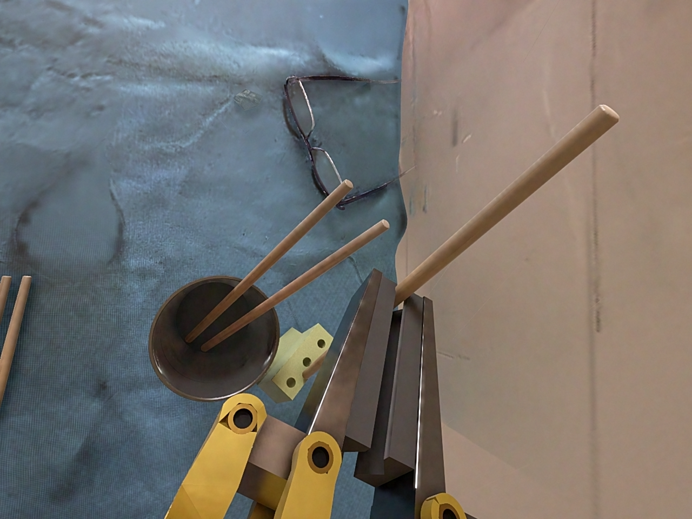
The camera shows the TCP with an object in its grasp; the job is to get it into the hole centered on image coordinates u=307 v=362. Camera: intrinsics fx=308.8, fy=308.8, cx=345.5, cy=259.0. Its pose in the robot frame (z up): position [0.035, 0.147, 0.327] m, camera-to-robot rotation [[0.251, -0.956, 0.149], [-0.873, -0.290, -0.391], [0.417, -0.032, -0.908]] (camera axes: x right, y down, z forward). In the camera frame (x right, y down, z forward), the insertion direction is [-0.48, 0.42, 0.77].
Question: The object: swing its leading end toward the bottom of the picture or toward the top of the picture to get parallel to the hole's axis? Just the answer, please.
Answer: Up
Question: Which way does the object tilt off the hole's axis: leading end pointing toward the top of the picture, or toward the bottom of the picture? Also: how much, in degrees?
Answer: 7.5° down
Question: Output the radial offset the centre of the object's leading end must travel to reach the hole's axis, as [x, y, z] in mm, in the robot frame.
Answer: [9.1, -0.2, -4.1]
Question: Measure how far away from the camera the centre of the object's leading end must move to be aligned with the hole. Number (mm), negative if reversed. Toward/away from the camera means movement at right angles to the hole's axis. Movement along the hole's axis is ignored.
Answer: 5
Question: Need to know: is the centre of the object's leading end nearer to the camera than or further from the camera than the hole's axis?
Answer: Nearer
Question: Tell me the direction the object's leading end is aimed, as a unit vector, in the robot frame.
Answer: [-0.48, -0.13, -0.87]
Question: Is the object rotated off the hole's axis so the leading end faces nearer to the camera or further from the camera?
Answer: Further
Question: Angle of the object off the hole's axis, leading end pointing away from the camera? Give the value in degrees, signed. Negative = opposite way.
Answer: 4.5
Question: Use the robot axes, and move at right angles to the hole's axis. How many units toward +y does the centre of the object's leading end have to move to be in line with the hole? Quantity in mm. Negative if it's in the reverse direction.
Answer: 0
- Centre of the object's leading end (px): (306, 374)
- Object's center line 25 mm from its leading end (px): (315, 366)
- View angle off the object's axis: 19.8°
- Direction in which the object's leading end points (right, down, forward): [-0.37, 0.52, 0.77]
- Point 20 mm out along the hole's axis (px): (317, 357)
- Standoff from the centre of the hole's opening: 2 mm
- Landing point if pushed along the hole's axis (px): (305, 375)
